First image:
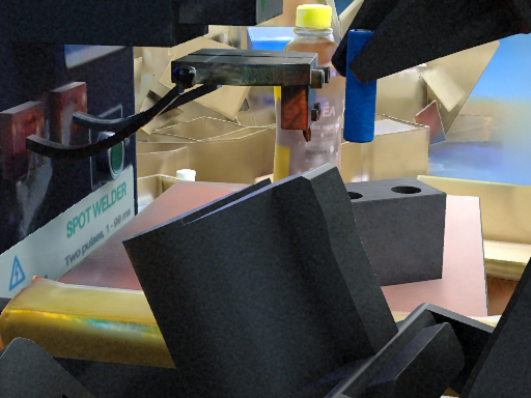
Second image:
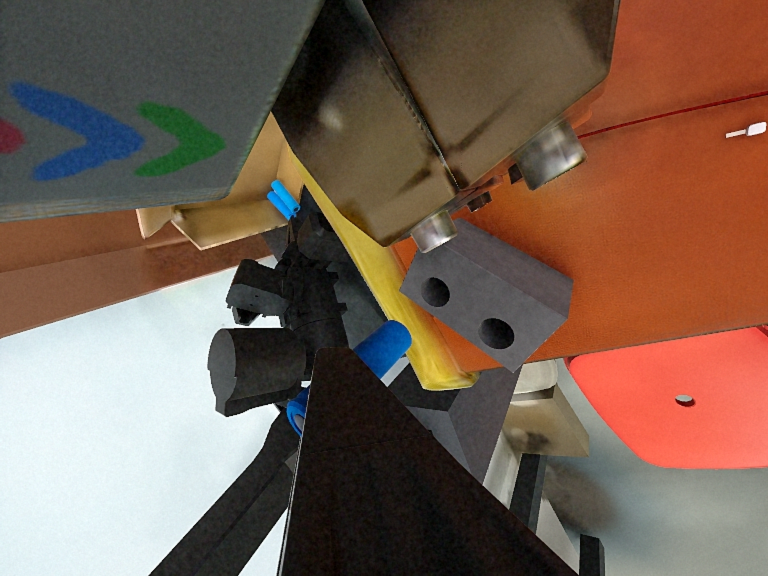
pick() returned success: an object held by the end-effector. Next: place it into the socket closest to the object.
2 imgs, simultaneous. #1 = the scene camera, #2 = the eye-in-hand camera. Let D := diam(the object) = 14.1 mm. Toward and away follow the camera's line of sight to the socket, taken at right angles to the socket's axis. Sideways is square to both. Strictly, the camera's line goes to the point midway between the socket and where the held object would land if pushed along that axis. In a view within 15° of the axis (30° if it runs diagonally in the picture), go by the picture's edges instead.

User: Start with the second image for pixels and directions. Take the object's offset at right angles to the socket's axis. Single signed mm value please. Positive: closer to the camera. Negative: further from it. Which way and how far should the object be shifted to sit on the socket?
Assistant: 8.0
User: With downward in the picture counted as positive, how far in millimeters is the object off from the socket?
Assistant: +3.3 mm
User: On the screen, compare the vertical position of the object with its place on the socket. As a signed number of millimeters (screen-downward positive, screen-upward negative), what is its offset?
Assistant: +3.3 mm
